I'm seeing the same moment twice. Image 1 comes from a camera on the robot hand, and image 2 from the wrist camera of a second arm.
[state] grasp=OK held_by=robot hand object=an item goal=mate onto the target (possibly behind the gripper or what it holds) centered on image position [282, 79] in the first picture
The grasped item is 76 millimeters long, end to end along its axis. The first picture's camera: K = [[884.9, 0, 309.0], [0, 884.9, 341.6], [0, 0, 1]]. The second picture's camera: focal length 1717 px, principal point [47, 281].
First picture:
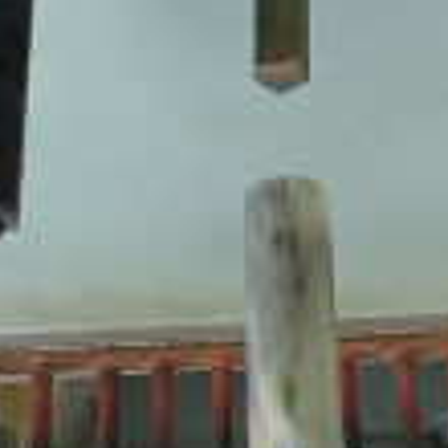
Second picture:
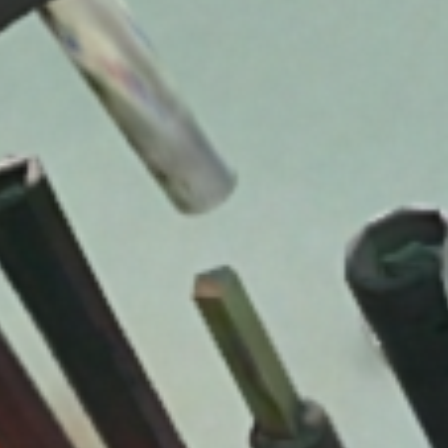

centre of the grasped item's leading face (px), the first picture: [286, 199]
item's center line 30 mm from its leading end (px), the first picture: [293, 391]
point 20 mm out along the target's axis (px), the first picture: [286, 207]
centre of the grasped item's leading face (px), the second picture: [205, 188]
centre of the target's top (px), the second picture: [211, 280]
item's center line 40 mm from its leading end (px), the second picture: [92, 24]
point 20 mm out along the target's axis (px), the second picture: [168, 196]
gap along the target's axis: 0.0154 m
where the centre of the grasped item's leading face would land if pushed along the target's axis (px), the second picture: [237, 252]
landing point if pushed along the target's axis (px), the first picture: [283, 106]
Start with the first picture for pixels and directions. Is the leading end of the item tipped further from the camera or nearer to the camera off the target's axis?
further
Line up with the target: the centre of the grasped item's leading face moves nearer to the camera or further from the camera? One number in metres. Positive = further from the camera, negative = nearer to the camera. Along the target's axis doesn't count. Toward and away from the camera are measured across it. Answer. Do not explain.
-0.0074
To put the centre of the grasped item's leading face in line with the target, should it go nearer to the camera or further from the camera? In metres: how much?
nearer, 0.0074 m
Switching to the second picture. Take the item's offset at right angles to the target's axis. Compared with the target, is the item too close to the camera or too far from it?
Too far
